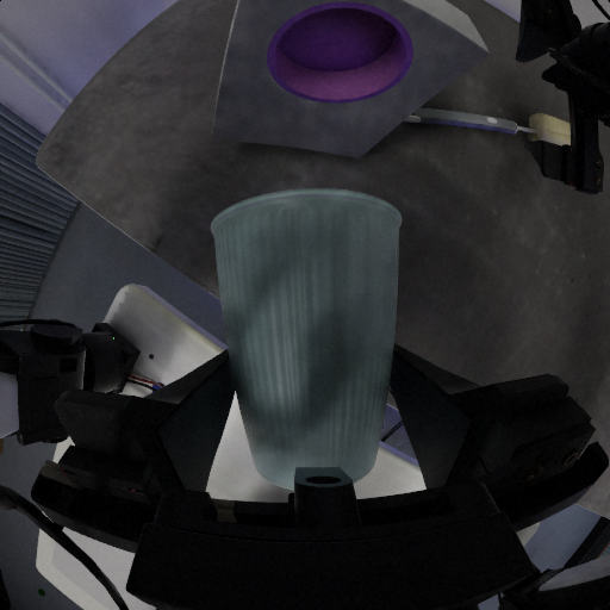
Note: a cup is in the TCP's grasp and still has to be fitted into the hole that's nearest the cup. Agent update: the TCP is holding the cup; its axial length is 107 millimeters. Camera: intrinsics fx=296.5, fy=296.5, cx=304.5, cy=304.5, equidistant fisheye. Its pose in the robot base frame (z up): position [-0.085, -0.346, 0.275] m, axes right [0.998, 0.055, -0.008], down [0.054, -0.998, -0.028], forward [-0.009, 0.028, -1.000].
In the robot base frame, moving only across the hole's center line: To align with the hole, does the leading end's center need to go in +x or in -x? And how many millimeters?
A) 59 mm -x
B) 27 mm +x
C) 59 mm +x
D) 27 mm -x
B

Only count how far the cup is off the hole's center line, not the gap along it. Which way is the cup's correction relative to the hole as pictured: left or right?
Right

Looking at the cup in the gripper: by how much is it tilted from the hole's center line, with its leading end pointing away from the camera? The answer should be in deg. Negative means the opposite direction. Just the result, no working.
0

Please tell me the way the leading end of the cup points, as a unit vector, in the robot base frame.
[-0.09, 1.00, 0.00]

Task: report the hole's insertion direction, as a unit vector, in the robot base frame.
[-0.10, 1.00, 0.00]

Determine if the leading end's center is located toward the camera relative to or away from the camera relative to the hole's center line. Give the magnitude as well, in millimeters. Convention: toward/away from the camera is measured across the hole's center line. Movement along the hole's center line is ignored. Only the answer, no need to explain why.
13 mm toward

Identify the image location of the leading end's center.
(305, 225)

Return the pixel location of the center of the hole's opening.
(340, 59)

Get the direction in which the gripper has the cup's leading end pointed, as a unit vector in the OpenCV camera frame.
[-0.04, -1.00, 0.03]

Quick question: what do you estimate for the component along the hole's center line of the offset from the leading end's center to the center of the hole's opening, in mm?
118

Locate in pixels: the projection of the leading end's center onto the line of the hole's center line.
(362, 230)
